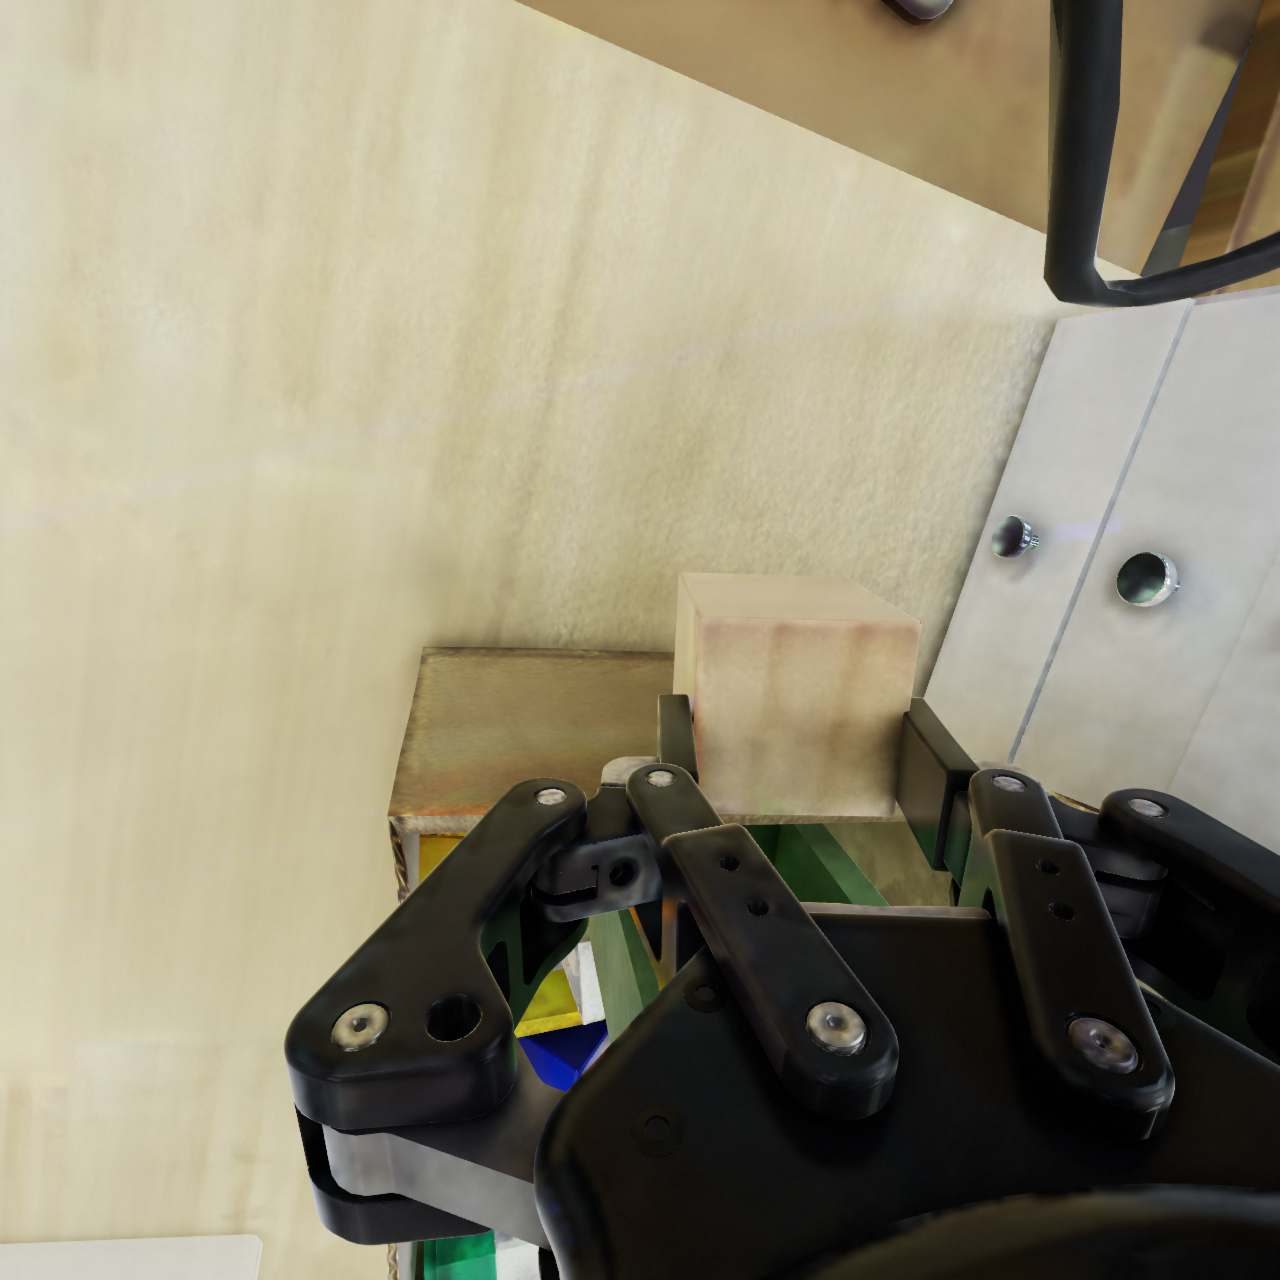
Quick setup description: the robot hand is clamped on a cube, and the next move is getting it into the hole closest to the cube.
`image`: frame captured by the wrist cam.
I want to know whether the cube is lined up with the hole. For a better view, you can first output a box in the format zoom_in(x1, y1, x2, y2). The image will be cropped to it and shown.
zoom_in(540, 470, 1090, 1020)
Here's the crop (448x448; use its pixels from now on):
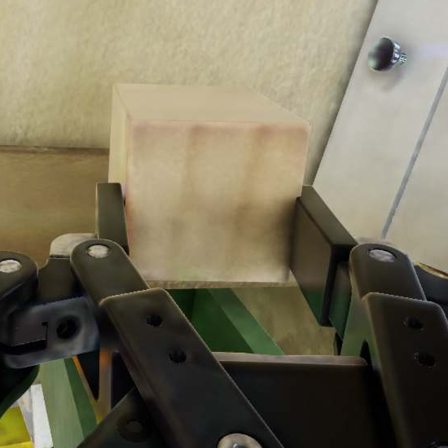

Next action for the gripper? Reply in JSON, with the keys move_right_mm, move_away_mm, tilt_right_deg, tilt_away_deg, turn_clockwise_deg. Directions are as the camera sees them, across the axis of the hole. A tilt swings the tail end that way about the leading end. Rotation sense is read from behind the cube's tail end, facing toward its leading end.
{"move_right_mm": -4.5, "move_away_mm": -4.5, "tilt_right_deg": 3, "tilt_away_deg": 0, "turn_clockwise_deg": -10}

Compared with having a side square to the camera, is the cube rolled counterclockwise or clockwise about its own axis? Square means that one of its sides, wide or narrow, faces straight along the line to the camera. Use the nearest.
Counterclockwise

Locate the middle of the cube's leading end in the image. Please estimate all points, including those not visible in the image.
(186, 241)

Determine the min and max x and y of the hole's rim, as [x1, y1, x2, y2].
[72, 276, 267, 381]

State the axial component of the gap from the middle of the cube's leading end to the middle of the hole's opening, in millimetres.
28

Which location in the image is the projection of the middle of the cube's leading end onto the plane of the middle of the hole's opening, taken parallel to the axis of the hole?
(174, 316)

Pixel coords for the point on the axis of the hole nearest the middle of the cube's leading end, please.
(171, 244)
